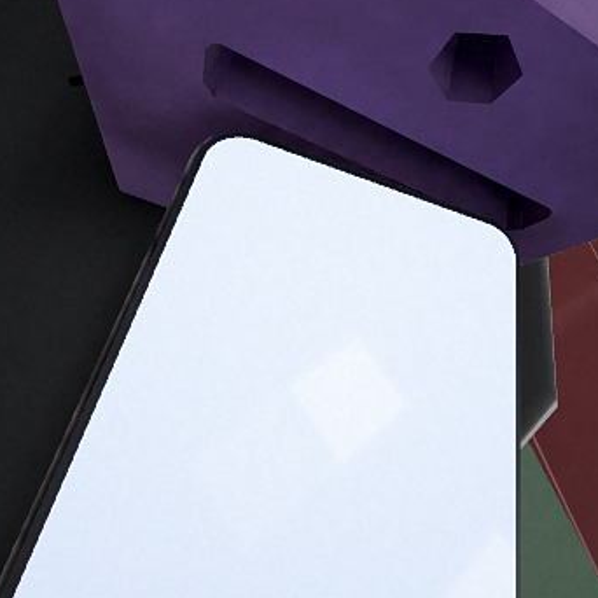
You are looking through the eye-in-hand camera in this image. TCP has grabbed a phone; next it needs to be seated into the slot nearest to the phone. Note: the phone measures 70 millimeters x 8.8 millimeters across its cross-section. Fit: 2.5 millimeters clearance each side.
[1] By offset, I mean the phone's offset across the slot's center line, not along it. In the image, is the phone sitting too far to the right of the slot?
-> No

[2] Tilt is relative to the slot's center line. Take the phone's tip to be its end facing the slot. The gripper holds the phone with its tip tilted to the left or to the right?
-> The tip is tilted to the left.

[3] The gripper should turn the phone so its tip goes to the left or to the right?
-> So the tip goes to the right.

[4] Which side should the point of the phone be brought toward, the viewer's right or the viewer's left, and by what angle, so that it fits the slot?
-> The viewer's right, 2°

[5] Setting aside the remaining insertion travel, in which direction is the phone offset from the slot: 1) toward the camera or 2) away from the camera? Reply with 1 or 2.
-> 2

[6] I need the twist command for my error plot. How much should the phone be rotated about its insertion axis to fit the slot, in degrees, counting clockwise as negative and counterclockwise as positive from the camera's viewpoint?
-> -5°

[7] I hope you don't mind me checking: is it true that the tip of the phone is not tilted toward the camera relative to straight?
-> Yes
